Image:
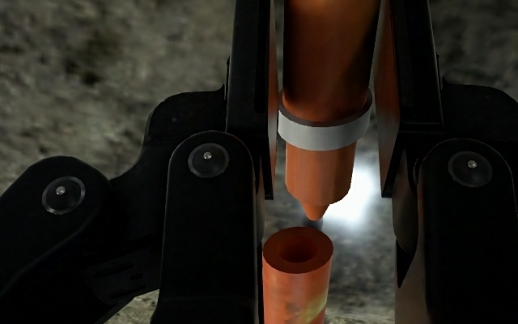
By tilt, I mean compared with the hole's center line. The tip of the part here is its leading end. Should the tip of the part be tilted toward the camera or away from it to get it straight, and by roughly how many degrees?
Toward the camera, 8°

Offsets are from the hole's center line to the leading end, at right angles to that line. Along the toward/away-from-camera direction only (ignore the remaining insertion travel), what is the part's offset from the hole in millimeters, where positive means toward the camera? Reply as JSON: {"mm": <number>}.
{"mm": 3.0}

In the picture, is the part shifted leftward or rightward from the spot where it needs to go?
It's shifted rightward.
